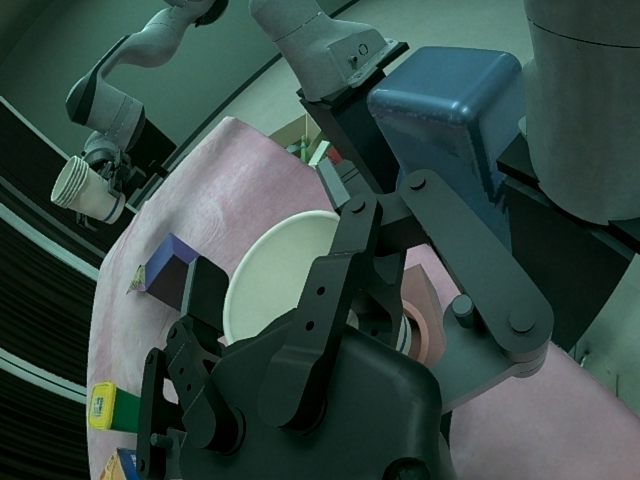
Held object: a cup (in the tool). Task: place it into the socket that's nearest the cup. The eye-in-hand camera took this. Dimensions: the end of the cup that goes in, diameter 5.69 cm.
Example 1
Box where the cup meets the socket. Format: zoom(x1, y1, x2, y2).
zoom(240, 260, 460, 480)
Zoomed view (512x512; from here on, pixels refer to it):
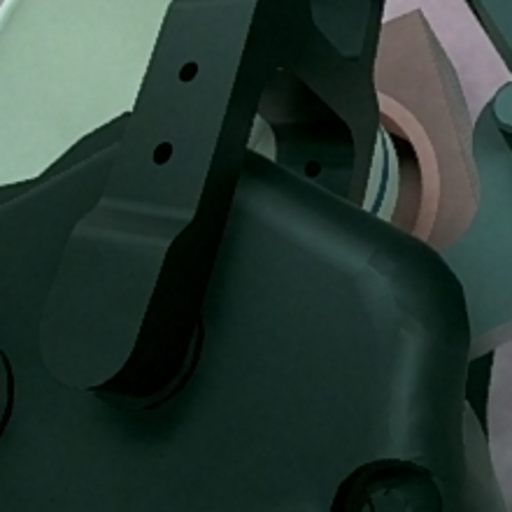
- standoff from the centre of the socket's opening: 15 mm
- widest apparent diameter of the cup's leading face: 197 px
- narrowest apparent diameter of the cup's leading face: 168 px
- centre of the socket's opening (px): [321, 195]
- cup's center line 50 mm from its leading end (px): [202, 124]

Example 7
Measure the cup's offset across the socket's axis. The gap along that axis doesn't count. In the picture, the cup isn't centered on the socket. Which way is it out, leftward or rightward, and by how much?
Rightward, 1 mm
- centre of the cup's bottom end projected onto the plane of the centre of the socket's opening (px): [326, 202]
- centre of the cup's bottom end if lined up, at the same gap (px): [300, 182]
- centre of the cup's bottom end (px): [305, 189]
